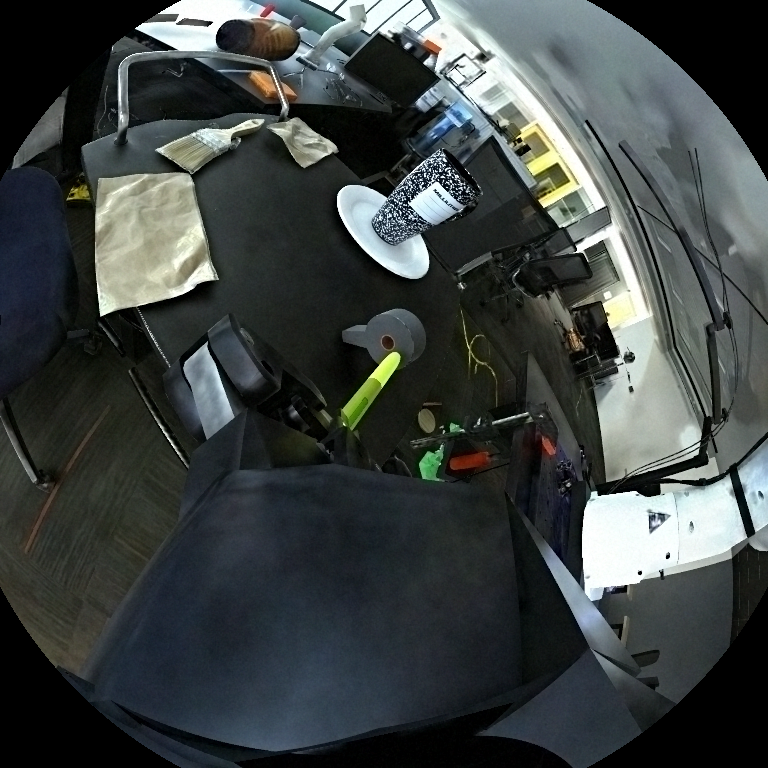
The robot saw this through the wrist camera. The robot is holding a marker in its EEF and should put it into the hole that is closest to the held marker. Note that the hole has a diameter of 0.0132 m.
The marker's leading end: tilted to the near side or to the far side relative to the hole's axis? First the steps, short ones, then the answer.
Leading end at (395, 356)
50 mm back along its center line: (374, 384)
If it were straight, that would be at (359, 378)
The difference has a component of 8.2 px to the near side
At about 0.96 px/mm, that's 8.2 / 0.96 = 8.5 mm
Its rear end leans asin(8.5 / 50) = 10° that way, so its leading end points to the far side
Answer: Far side

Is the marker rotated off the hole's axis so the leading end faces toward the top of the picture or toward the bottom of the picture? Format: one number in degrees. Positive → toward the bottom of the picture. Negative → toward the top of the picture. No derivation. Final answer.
-10

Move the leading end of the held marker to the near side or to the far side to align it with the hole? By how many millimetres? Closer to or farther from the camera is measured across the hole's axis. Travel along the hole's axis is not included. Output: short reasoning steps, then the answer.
Leading end at (395, 356), hole at (387, 342)
Gap along the axis ≈ 13.4 mm
Pushed straight in, it lands at (403, 351)
Its miss has a component of 9.6 px to the near side
Scale that way ≈ 0.88 px/mm
Offset = 9.6 / 0.88 = 10.9 mm
Answer: Far side, 10.9 mm

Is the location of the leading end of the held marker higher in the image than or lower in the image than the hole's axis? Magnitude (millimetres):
Lower, 14.1 mm

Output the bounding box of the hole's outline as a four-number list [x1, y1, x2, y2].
[381, 335, 393, 349]

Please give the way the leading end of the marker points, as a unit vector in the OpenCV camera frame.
[0.35, -0.48, 0.81]

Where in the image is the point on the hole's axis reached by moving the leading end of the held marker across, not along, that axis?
(379, 347)
